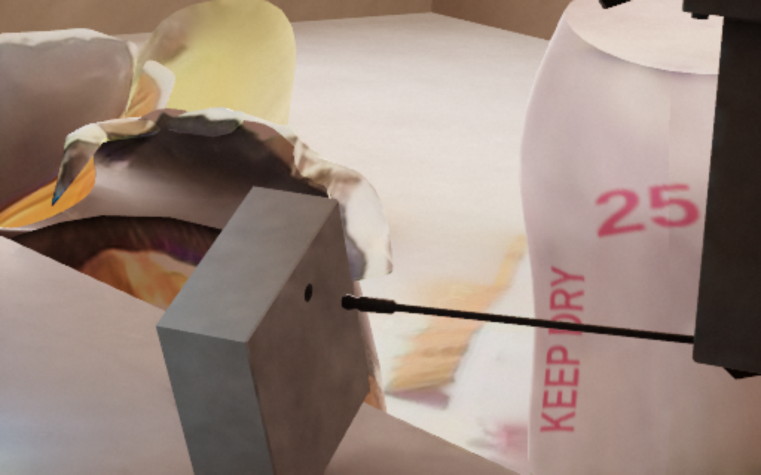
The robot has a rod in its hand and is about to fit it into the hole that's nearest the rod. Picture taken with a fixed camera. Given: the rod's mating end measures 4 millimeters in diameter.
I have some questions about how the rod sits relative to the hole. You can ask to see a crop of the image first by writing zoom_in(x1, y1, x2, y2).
zoom_in(270, 200, 500, 430)
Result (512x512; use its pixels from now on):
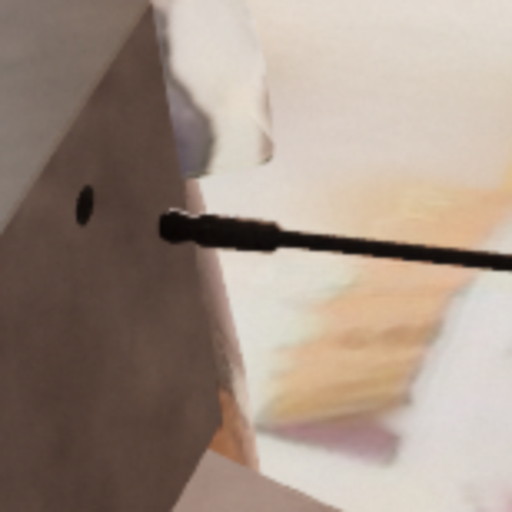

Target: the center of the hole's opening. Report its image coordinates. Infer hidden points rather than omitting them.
(84, 205)

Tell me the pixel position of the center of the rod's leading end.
(160, 225)

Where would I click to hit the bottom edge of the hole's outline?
(81, 226)

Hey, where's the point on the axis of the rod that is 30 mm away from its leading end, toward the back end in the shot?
(417, 253)

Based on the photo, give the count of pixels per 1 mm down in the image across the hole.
9.1

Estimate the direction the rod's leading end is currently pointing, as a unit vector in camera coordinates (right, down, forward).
[-0.93, -0.09, 0.36]

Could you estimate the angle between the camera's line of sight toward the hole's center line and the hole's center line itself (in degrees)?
67°

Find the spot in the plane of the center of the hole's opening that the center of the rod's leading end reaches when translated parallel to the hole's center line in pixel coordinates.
(108, 216)

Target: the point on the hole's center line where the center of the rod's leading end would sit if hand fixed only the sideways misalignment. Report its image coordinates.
(137, 214)

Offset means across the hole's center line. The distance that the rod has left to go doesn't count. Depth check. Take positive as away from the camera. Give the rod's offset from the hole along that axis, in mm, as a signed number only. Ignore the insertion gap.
+7.1

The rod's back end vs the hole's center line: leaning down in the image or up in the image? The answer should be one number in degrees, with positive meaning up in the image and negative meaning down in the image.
3

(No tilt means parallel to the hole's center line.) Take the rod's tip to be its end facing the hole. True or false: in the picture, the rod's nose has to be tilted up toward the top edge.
True

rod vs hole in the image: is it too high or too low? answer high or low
low
